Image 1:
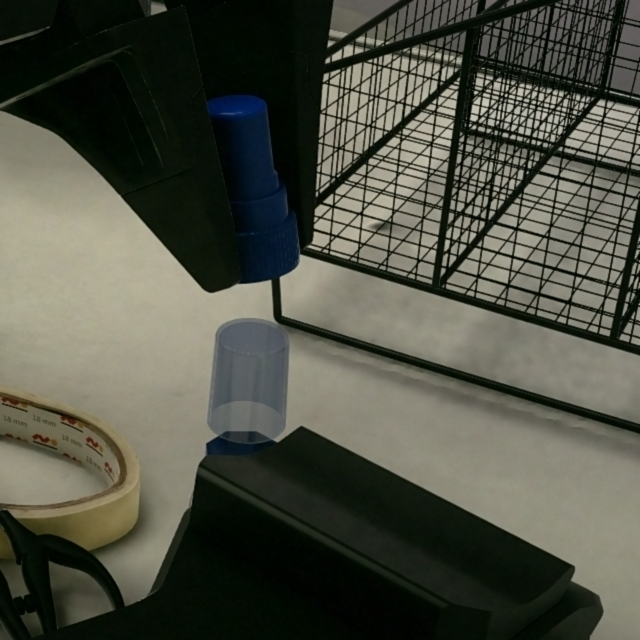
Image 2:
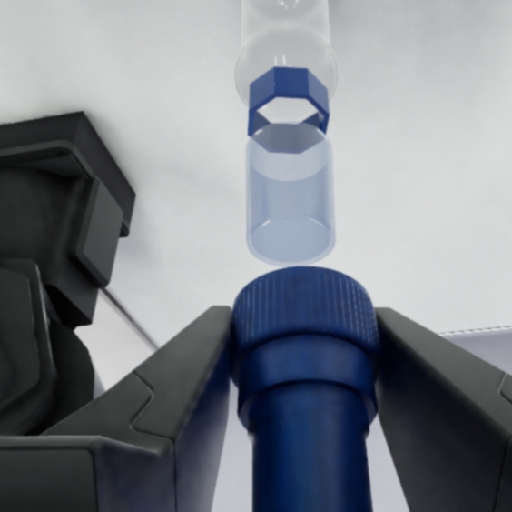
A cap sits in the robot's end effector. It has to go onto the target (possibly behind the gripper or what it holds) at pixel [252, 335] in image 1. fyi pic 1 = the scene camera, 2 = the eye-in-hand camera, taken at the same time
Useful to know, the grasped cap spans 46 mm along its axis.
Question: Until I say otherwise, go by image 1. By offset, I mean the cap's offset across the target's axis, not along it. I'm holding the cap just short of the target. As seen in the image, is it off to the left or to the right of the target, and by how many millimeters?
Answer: To the left, 2.5 mm

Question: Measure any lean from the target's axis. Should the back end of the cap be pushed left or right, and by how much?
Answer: Right, 9°

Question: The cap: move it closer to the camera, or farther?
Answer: Closer

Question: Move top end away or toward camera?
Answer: toward

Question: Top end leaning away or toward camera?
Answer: away
